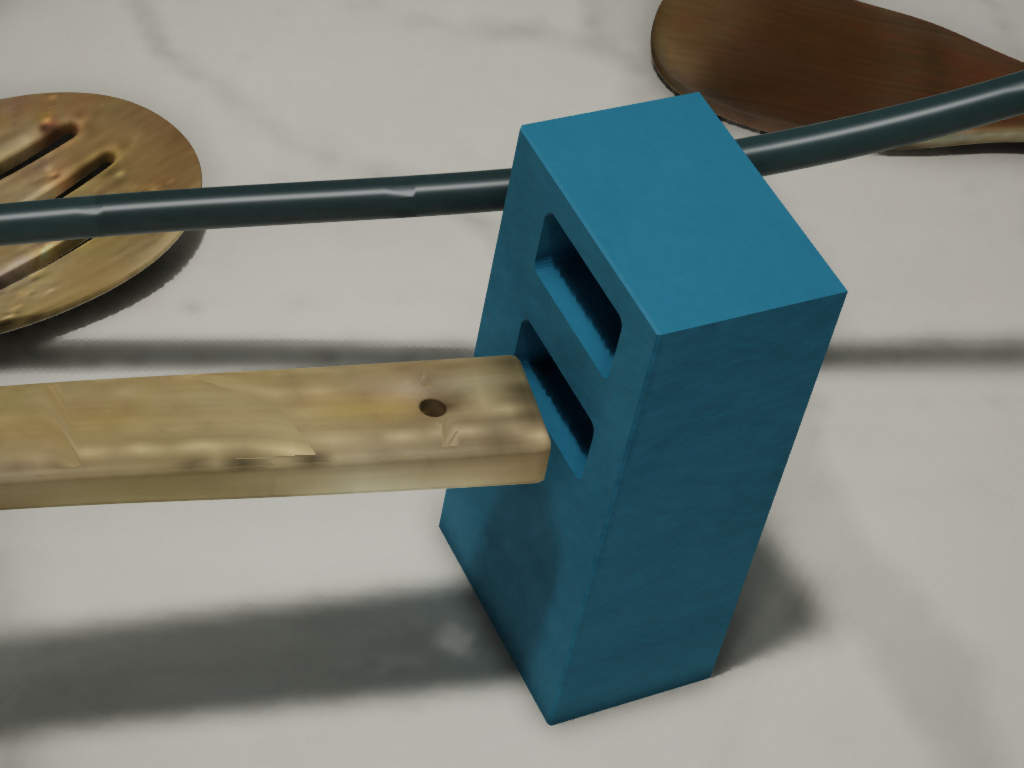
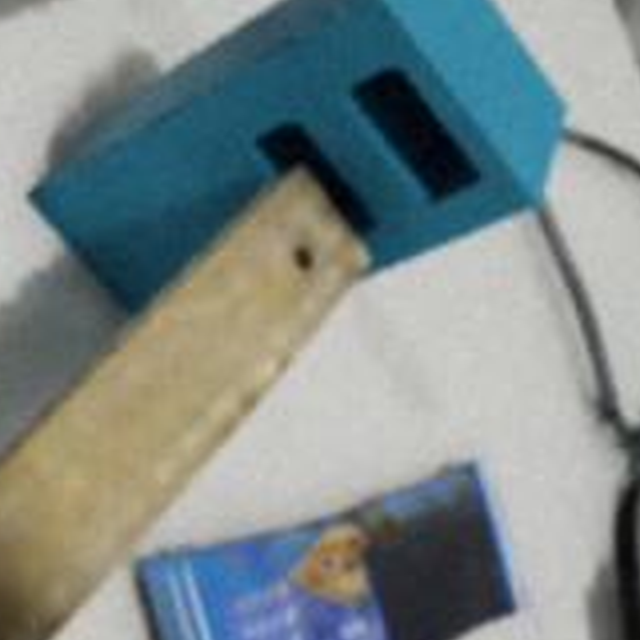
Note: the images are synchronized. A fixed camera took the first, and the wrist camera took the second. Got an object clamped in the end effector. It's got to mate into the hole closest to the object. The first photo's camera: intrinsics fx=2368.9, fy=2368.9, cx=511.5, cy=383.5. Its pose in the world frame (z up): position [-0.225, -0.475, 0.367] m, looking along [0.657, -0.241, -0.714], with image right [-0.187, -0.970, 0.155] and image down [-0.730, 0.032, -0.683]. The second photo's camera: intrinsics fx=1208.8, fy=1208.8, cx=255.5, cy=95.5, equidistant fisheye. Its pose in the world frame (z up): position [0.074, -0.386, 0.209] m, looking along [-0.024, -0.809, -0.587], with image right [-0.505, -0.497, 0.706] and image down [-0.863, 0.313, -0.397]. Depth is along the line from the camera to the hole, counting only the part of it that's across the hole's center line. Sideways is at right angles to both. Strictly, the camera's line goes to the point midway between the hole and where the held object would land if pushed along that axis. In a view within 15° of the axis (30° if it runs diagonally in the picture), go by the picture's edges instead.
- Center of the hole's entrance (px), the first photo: (551, 397)
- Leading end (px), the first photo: (533, 417)
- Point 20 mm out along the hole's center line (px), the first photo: (449, 422)
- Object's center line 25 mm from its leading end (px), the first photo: (394, 428)
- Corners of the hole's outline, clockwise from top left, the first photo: (523, 312), (595, 427), (580, 484), (510, 369)
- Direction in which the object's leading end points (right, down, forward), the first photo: [0.96, -0.07, 0.29]
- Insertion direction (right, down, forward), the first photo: [0.89, -0.21, 0.40]
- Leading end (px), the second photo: (323, 219)
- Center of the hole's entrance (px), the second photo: (311, 186)
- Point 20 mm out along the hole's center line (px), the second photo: (277, 247)
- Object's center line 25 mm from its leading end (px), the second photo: (266, 280)
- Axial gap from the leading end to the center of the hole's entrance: 6 mm
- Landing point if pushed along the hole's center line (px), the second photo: (333, 200)
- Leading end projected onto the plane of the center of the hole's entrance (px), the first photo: (565, 409)
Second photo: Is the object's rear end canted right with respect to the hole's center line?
No
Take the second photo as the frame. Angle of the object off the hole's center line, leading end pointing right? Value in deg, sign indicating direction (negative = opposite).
9.2
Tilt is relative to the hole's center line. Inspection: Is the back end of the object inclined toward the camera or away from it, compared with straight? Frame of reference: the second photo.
The back end is inclined 5.6° toward the camera.
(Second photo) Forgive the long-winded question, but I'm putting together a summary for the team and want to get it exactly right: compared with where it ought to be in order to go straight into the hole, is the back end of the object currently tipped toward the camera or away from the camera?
Toward
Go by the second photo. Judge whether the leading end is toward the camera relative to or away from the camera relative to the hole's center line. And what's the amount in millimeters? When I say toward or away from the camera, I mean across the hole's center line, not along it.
Away, 1 mm
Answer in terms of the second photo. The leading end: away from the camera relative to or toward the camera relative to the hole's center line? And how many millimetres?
Away, 1 mm
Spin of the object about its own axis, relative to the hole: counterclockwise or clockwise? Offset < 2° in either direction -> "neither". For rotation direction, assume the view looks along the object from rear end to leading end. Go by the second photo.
Counterclockwise
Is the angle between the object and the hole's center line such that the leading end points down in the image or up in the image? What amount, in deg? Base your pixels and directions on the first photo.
Down, 8.8°
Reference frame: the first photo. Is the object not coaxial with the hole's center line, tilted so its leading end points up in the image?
No
